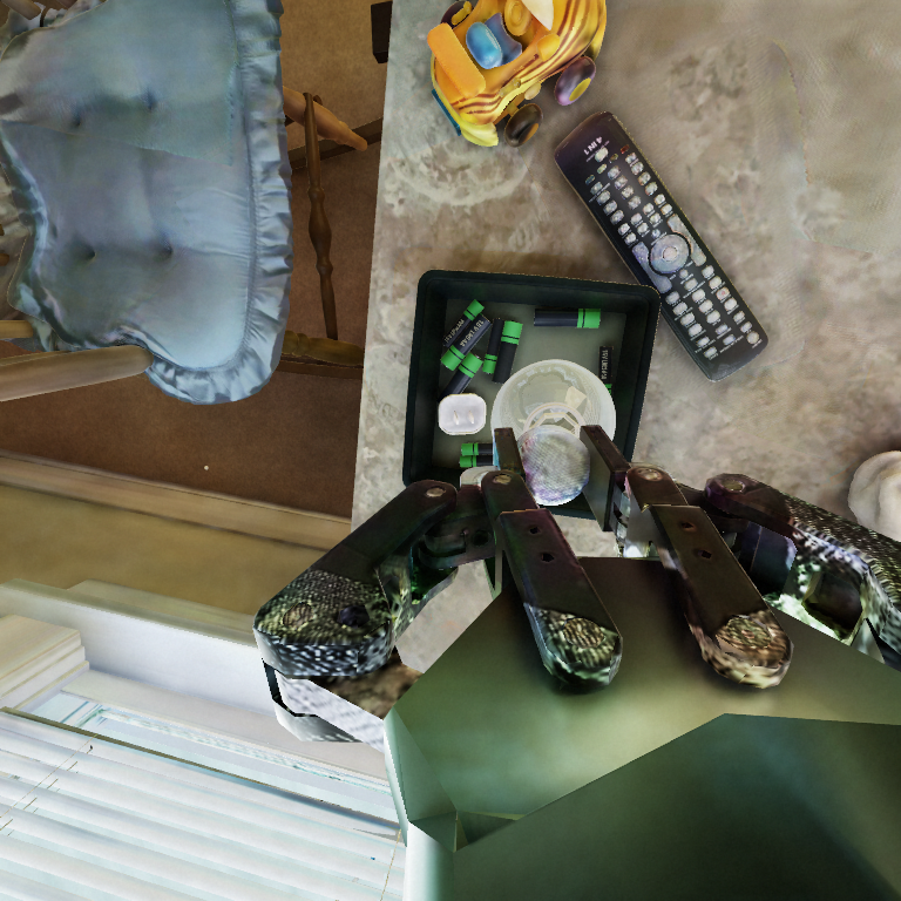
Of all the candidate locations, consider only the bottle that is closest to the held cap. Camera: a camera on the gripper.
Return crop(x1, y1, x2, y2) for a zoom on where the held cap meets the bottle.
crop(480, 370, 620, 510)
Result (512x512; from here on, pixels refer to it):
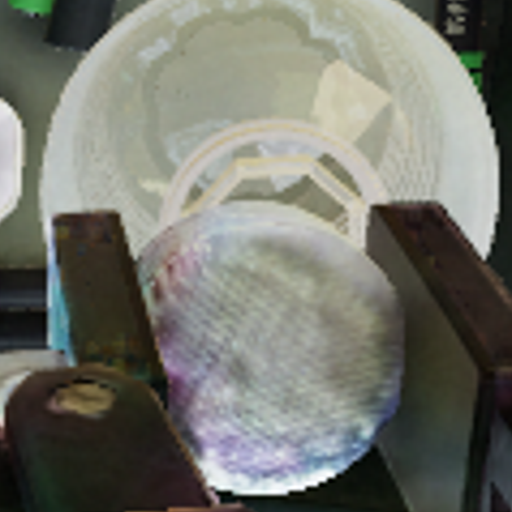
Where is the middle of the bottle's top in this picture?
(277, 249)
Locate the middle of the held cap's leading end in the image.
(245, 335)
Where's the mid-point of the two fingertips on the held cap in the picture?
(234, 290)
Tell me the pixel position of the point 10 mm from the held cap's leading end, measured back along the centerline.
(266, 362)
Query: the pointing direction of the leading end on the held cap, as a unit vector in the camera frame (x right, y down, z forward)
[0.02, -0.22, 0.97]
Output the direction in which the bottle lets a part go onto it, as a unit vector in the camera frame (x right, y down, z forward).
[0.18, -0.19, 0.96]
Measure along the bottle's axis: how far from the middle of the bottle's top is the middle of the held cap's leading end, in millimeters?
Can't tell exactly when looking along the axis: probably 24 to 44 mm. A look from the side would help.
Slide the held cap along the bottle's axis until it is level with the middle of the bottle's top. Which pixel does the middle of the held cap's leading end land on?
(239, 274)
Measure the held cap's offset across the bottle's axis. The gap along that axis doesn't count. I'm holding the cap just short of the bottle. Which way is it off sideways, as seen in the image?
Left.
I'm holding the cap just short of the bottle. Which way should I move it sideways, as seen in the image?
Right.
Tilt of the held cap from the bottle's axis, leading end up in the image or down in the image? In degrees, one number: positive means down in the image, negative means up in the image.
-2
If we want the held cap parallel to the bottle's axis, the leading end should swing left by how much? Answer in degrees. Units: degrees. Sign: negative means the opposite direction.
-10
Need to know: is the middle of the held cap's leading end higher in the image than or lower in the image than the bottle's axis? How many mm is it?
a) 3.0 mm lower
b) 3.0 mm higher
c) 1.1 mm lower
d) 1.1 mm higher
a
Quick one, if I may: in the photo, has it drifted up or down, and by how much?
Down, 3.0 mm
